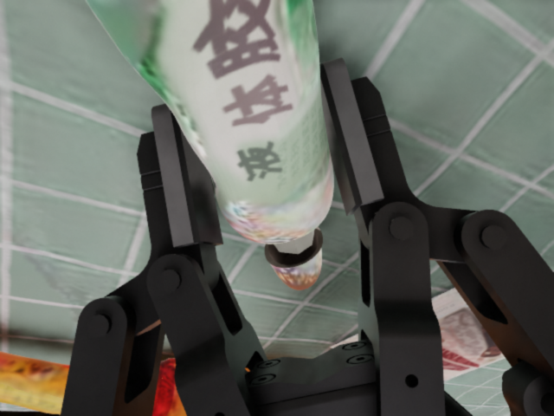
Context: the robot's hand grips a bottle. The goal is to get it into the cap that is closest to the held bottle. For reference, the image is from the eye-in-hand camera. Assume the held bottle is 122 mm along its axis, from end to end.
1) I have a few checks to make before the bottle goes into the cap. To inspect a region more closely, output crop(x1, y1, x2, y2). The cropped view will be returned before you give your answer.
crop(140, 70, 420, 350)
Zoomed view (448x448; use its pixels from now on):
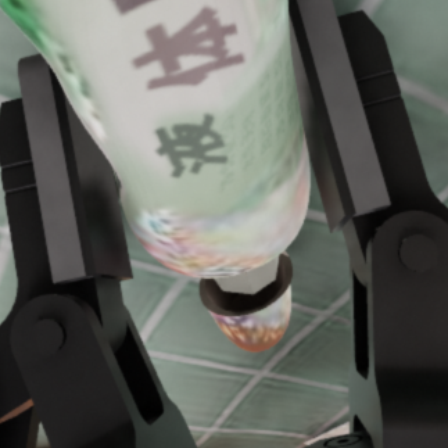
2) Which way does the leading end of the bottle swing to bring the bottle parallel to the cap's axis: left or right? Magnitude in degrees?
0°
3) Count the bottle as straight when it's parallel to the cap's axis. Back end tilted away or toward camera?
toward
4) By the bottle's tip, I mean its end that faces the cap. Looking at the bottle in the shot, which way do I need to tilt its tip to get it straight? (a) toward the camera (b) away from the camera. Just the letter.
a
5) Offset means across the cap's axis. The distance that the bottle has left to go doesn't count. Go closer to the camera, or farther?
Closer.
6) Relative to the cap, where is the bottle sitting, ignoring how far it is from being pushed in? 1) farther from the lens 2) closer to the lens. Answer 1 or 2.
1
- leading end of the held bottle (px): (245, 259)
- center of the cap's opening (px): (244, 277)
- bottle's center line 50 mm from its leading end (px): (189, 107)
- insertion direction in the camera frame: [0.26, 0.66, 0.70]
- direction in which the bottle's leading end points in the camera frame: [0.22, 0.55, 0.81]
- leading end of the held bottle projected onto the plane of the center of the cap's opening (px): (248, 267)
